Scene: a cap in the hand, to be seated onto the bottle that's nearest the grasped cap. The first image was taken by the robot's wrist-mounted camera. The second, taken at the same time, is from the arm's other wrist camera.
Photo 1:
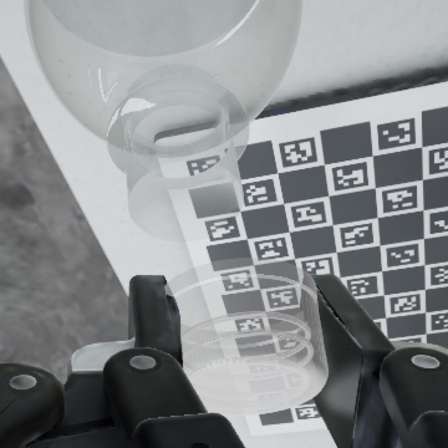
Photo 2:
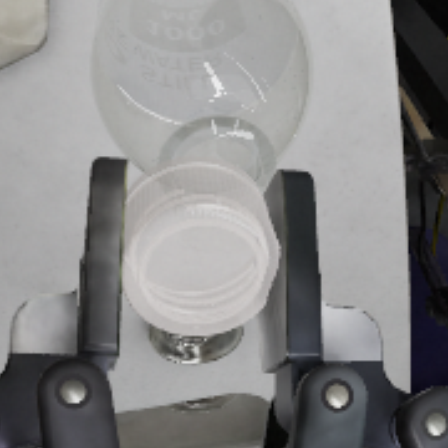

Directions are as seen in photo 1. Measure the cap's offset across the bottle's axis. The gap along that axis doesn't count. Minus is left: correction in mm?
-7.4 mm
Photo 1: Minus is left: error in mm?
7.4 mm
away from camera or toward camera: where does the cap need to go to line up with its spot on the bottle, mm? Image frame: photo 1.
toward camera, 12.8 mm
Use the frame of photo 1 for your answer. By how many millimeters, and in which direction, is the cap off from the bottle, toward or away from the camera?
12.8 mm away from the camera
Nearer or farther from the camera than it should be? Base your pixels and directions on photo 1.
farther
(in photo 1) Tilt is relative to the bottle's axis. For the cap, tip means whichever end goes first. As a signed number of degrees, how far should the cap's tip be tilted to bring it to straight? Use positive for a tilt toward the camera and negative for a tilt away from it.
-10°
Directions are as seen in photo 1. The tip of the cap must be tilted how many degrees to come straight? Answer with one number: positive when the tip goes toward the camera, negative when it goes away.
-10°
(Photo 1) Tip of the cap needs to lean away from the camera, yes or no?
Yes
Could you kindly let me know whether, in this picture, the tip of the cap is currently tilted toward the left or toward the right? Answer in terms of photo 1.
The tip is tilted toward the right.
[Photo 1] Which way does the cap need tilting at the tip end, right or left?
Left
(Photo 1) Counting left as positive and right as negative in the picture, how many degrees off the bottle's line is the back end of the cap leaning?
2°
